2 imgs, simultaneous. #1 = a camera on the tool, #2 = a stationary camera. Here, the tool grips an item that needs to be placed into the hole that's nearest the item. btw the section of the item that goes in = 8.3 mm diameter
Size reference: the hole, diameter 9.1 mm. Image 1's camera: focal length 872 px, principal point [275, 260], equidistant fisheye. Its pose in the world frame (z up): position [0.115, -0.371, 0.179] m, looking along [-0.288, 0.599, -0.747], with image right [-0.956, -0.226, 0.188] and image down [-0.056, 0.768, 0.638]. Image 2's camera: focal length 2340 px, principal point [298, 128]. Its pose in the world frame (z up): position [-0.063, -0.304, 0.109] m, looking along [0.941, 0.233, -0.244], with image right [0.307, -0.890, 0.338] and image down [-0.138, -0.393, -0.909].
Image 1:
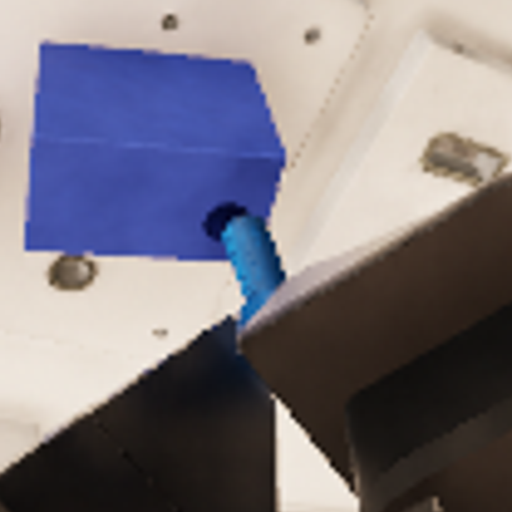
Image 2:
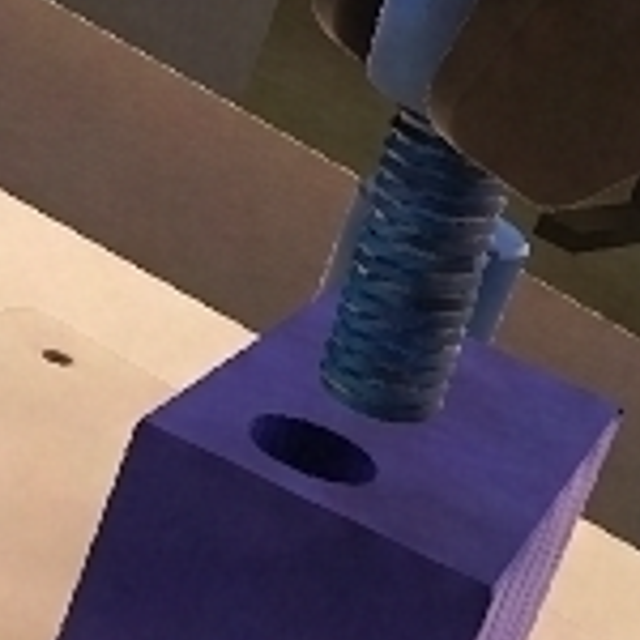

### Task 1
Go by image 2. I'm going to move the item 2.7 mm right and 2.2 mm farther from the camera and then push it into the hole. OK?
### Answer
No. That move goes the wrong way. Swing the item's rear end 5° right and 4° farther from the camera, pivoting on its leading end. Shift the item 2.7 mm left and 2.2 mm farther from the camera. Then guide it straight in.

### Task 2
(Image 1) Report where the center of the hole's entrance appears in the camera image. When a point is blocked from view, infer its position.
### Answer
[227, 223]

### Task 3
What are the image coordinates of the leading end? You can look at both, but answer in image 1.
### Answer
[245, 231]

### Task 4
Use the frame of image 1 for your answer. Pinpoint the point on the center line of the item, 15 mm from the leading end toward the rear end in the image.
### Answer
[266, 291]

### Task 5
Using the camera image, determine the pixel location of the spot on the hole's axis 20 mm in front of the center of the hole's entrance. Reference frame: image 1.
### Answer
[245, 295]

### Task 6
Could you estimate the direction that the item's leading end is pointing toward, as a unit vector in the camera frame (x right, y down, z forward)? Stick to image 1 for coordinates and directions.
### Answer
[-0.26, -0.69, 0.68]

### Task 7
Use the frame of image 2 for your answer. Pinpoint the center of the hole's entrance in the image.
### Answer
[311, 448]

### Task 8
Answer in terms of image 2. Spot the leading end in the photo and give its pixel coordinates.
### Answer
[379, 392]

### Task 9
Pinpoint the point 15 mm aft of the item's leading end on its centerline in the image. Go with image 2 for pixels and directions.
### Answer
[442, 176]

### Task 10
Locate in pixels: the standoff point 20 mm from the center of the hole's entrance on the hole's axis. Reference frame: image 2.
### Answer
[419, 170]

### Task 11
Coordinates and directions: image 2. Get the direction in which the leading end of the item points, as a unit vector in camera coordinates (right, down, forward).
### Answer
[-0.25, 0.92, 0.31]

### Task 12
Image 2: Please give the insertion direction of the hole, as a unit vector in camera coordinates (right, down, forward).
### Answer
[-0.34, 0.91, 0.24]

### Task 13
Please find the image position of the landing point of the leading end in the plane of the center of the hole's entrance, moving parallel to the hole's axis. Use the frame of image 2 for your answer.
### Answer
[346, 476]

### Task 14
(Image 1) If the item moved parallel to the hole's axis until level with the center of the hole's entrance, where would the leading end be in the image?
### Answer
[239, 210]
